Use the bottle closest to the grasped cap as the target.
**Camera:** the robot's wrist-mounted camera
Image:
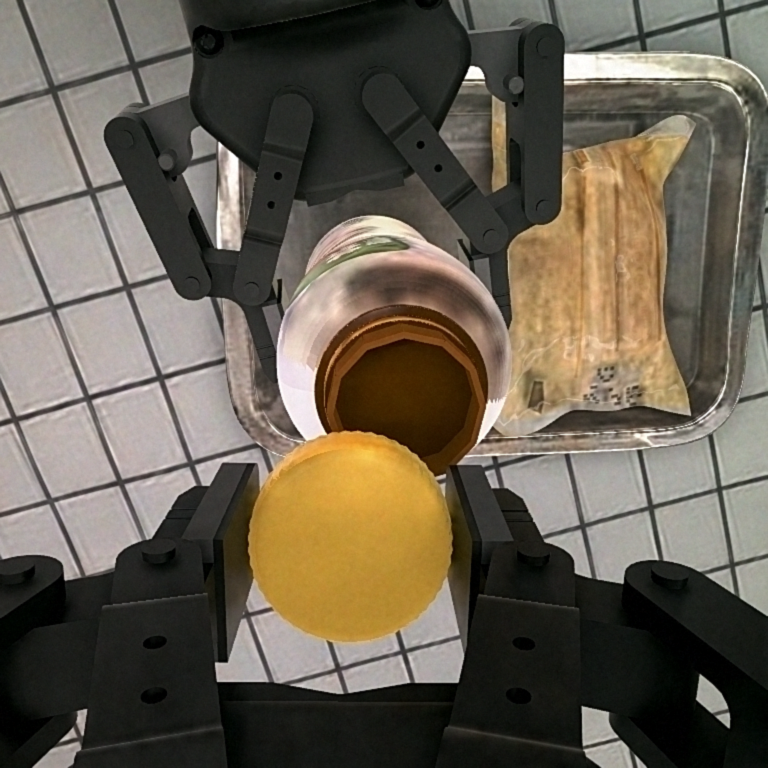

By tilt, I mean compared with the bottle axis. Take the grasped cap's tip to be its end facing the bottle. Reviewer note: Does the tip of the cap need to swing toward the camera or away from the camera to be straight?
The tip needs to swing 9° toward the camera.
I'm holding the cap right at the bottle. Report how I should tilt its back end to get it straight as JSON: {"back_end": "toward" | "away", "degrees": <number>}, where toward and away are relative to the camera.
{"back_end": "away", "degrees": 9}
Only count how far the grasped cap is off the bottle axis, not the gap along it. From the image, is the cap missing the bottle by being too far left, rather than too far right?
Yes
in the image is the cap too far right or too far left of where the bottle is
too far left
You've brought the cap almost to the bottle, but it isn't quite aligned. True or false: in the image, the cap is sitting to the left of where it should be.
True
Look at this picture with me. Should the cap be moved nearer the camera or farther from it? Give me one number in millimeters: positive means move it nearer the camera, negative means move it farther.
+19.2 mm
